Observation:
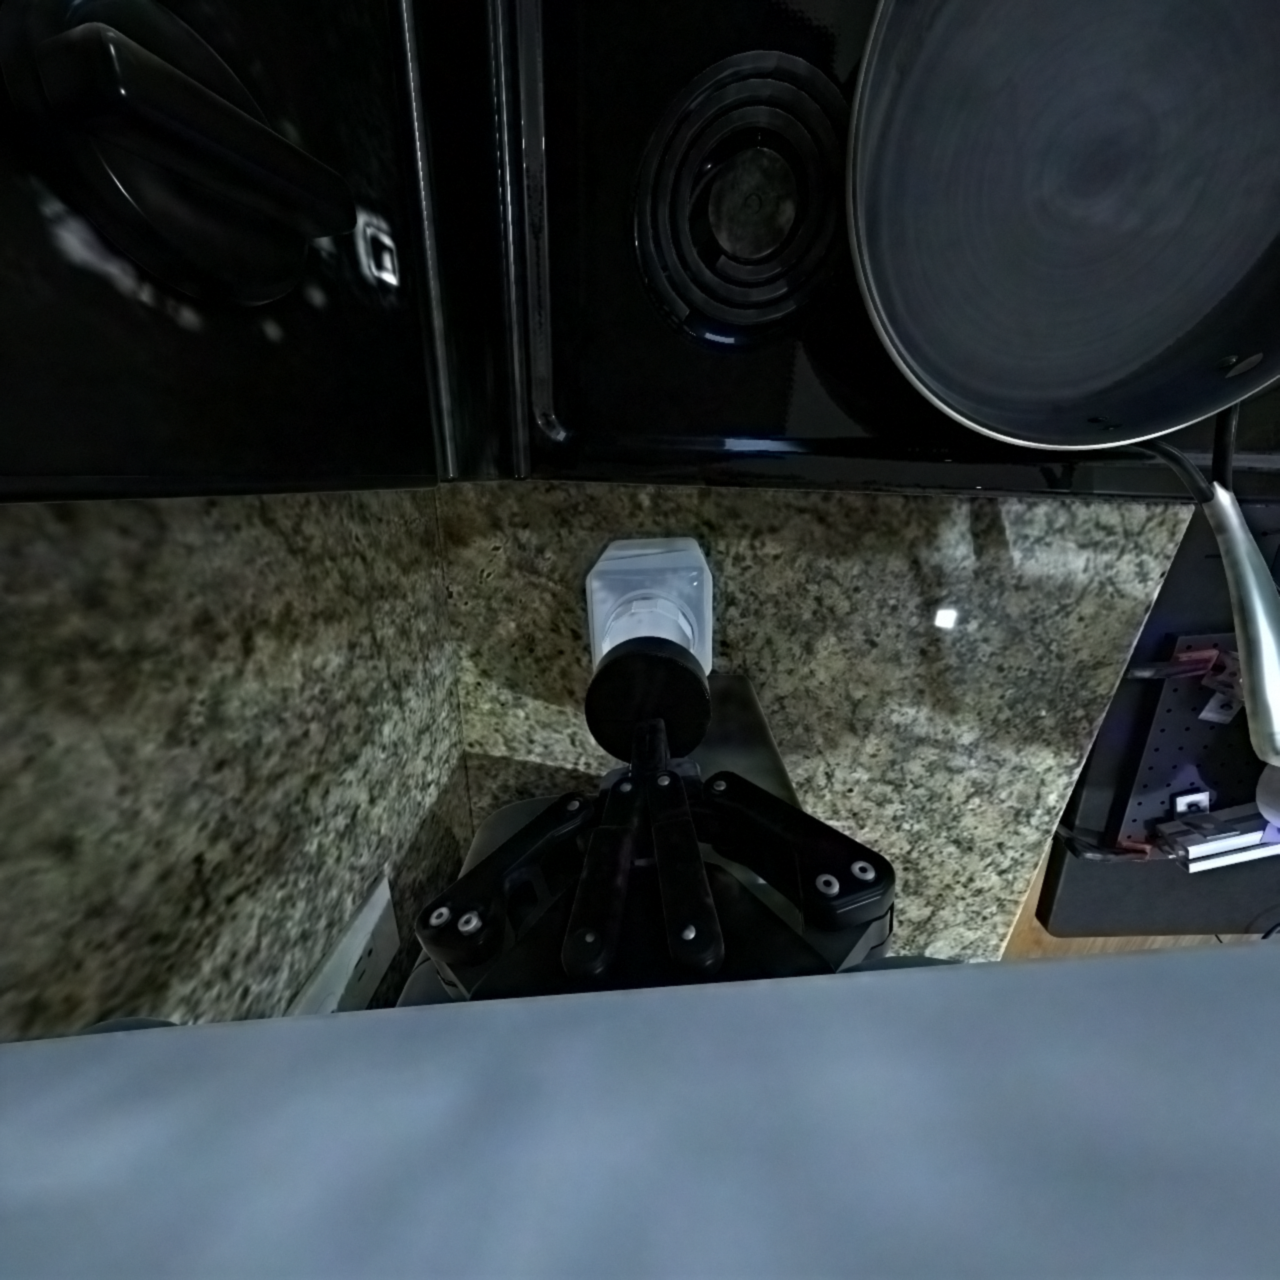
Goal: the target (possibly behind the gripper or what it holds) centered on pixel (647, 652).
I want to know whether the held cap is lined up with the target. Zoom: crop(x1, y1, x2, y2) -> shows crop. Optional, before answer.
crop(560, 590, 770, 800)
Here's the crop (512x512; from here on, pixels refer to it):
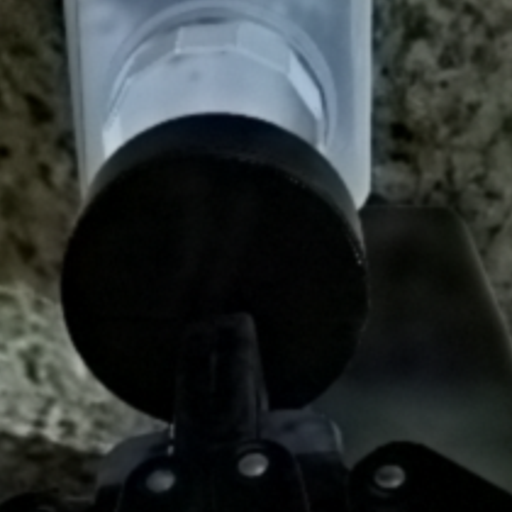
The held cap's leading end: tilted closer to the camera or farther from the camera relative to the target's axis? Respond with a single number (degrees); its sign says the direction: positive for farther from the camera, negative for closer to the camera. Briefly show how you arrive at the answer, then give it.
If it were straight, the held cap would be seen about 27° from end-on
It's seen about 26° from end-on
Its back end leans 27 - 26 = 1° closer to the camera, so its leading end points farther from the camera
Final answer: 1
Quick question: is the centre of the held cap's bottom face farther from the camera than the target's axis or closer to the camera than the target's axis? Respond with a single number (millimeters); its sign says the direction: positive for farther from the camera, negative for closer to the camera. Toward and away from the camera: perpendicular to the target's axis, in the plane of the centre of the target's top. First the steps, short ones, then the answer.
Leading end at (218, 246), target at (214, 151)
Gap along the axis ≈ 31.0 mm
Pushed straight on, it lands at (223, 182)
Its miss has a component of 29.9 px farther from the camera
Scale that way ≈ 4.25 px/mm
Offset = 29.9 / 4.25 = 7.0 mm
Final answer: 7.0
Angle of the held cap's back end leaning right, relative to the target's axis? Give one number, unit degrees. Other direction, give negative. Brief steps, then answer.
Leading end at (218, 246)
20 mm back along its center line: (212, 296)
If it were straight, that would be at (214, 296)
The difference has a component of 1.9 px left
At about 5.66 px/mm, that's 1.9 / 5.66 = 0.3 mm
Its back end leans asin(0.3 / 20) = 1° that way, so its leading end points right
Final answer: -1
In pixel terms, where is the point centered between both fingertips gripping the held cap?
(222, 361)
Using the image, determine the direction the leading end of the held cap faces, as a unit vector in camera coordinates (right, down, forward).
[0.07, -0.34, 0.94]
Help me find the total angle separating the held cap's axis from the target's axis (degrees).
1°
